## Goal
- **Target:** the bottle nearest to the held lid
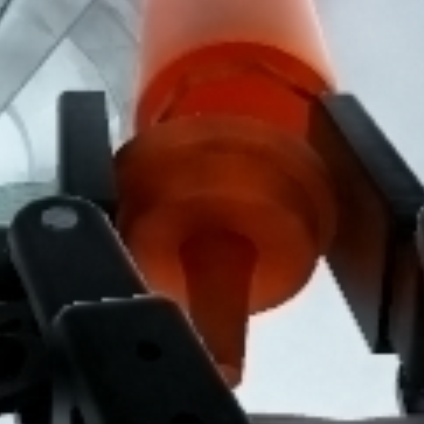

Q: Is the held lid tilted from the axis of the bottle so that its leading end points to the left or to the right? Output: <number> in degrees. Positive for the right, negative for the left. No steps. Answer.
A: +4
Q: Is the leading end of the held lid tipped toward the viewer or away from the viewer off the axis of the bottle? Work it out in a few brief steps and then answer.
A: Leading end at [215, 196]
30 mm back along its center line: [231, 372]
If it were straight, that would be at [238, 324]
The difference has a component of 52.2 px away from the viewer
At about 6.73 px/mm, that's 52.2 / 6.73 = 7.8 mm
Its rear end leans asin(7.8 / 30) = 15° that way, so its leading end points toward the viewer
=> toward
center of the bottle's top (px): [239, 145]
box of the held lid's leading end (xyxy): [99, 109, 333, 272]
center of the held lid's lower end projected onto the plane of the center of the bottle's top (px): [206, 149]
